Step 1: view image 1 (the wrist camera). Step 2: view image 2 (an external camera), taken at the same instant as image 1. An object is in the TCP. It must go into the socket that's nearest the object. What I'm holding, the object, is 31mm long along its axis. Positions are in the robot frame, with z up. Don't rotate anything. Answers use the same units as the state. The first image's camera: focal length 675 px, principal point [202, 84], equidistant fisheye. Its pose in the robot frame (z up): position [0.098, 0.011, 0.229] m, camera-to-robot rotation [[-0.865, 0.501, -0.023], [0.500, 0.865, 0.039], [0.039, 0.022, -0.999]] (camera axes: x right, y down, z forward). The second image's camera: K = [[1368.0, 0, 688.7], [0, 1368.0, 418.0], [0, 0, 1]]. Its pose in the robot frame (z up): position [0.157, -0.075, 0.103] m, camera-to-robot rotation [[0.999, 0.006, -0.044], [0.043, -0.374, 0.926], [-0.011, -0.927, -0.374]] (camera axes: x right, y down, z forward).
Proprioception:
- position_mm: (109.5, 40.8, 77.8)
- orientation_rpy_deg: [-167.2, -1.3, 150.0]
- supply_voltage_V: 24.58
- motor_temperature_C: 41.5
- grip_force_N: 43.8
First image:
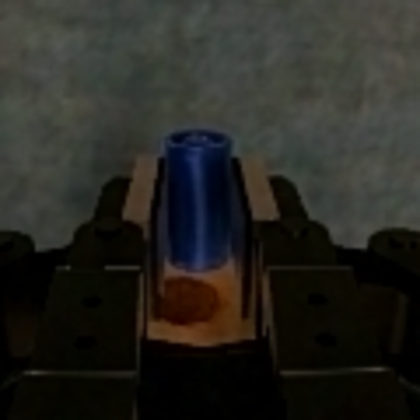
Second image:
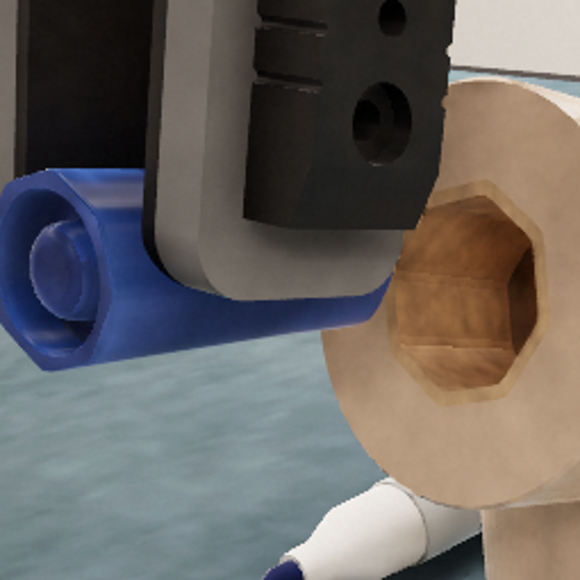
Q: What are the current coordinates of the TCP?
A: (109.5, 40.8, 77.8)
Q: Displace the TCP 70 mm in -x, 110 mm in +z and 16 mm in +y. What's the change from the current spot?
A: (-70.0, 16.0, 110.0)
